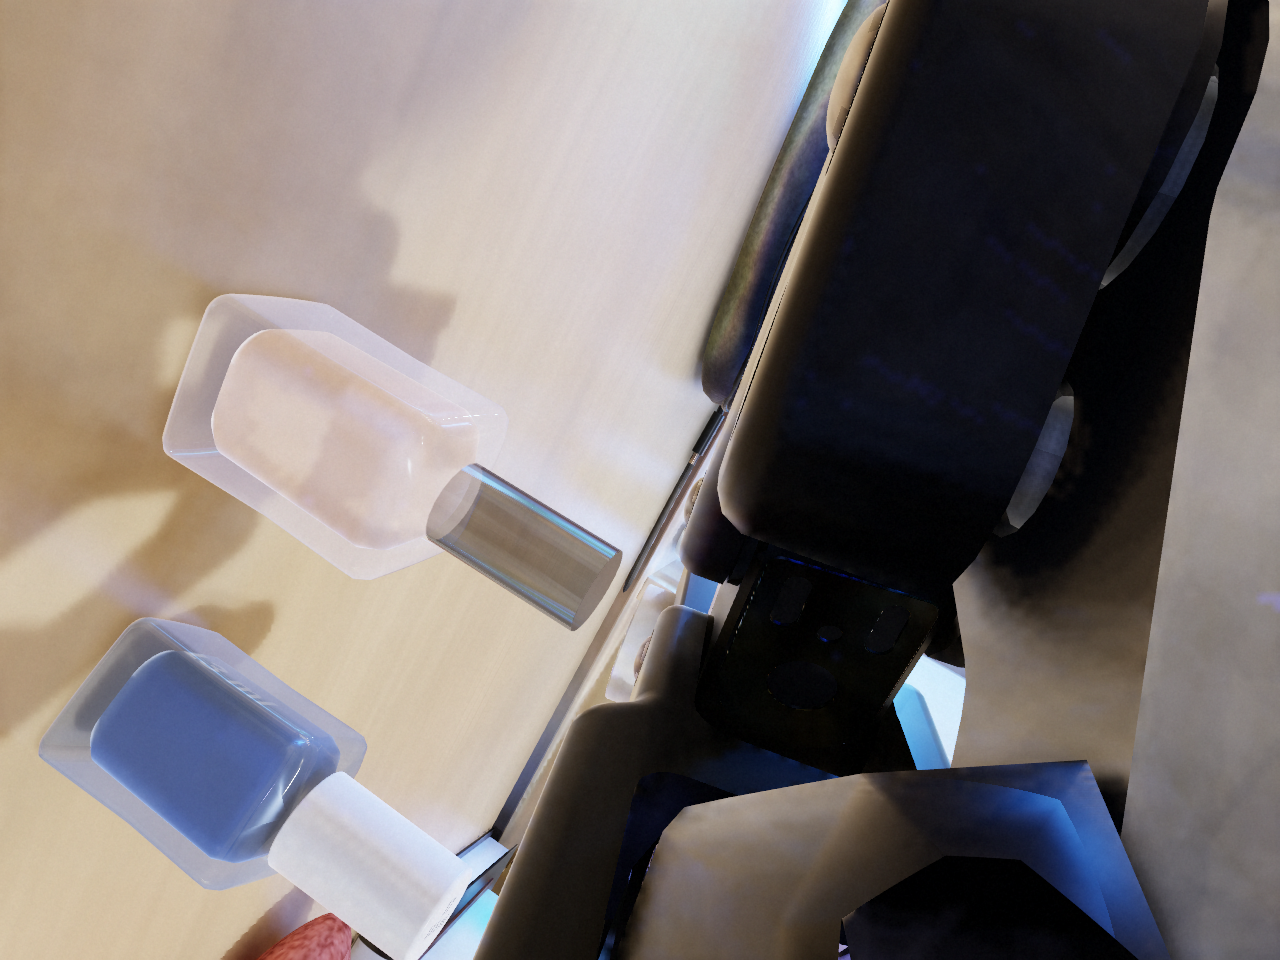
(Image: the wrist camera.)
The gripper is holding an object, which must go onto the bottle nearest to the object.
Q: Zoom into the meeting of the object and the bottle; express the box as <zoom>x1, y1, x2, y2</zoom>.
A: <zoom>480, 470, 750, 740</zoom>
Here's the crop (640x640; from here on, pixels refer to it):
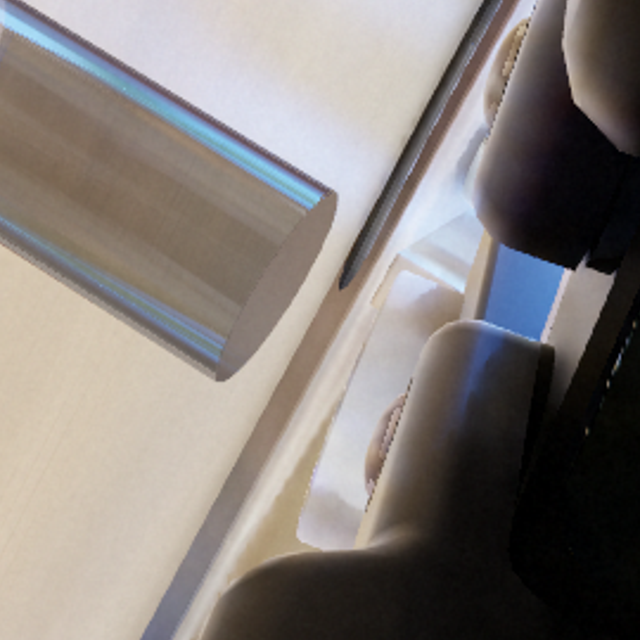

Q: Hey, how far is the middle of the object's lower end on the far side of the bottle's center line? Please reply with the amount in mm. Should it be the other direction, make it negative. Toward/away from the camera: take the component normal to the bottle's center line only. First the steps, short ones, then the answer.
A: Leading end at [350, 403], bottle at [279, 287]
Gap along the axis ≈ 6.6 mm
Pushed straight on, it lands at [259, 345]
Its miss has a component of 14.0 px away from the camera
Scale that way ≈ 2.93 px/mm
Offset = 14.0 / 2.93 = 4.8 mm
Final answer: +4.8

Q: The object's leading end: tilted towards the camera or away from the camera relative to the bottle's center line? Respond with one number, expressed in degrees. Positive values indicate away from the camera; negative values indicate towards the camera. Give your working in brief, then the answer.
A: If it were straight, the object would be seen about 83° from end-on
It's seen about 86° from end-on
Its tail end leans 86 - 83 = 3° away from the camera, so its leading end points towards the camera
Final answer: -3

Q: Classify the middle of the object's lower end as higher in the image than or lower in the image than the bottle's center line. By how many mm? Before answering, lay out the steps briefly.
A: Leading end at [350, 403], bottle at [279, 287]
Gap along the axis ≈ 6.6 mm
Pushed straight on, it lands at [259, 345]
Its miss has a component of 60.0 px down in the image
Scale that way ≈ 16.86 px/mm
Offset = 60.0 / 16.86 = 3.6 mm
Final answer: 3.6 mm lower

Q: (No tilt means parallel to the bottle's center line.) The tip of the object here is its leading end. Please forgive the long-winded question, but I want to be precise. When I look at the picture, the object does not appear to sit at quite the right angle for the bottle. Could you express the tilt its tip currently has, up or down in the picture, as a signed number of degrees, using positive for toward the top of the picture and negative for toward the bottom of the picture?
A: -10°

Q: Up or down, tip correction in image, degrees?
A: Up 10°
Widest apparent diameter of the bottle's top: 224 px
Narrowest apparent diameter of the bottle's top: 40 px
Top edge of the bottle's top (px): [339, 191]
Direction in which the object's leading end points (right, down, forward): [-0.93, -0.35, 0.13]
